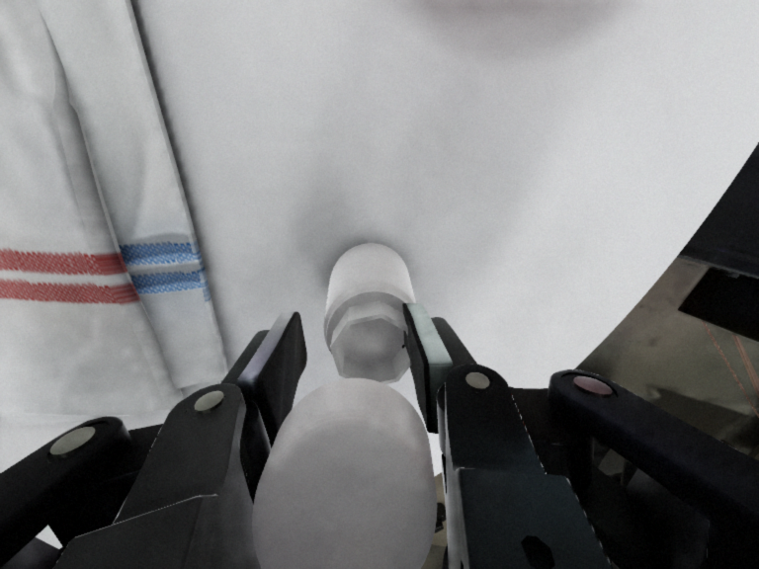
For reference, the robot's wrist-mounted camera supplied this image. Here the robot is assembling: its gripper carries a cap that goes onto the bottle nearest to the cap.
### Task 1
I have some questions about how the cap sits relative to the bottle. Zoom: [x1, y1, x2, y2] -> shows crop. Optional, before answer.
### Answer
[170, 199, 540, 569]
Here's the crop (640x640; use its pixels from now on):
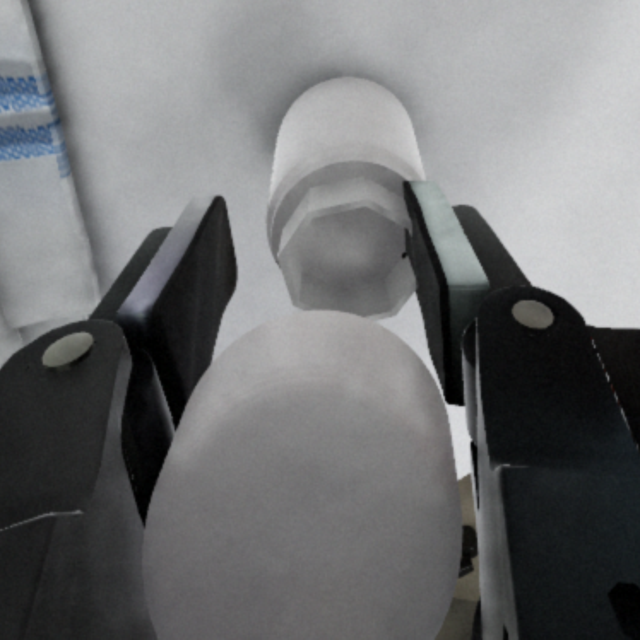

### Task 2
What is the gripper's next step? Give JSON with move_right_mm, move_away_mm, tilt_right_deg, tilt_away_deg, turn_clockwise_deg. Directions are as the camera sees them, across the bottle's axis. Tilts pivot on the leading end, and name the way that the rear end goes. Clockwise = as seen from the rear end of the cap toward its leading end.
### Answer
{"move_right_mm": 6.2, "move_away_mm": -2.9, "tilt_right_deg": 1, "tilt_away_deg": 24, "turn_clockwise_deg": 0}
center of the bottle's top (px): (353, 266)
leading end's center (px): (314, 457)
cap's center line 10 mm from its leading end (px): (308, 518)
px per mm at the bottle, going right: 5.4
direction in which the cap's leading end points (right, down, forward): [-0.05, 0.08, 1.00]
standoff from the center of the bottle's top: 34.3 mm
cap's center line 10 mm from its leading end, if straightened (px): (311, 556)
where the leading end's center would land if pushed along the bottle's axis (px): (320, 281)
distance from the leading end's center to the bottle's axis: 6.9 mm
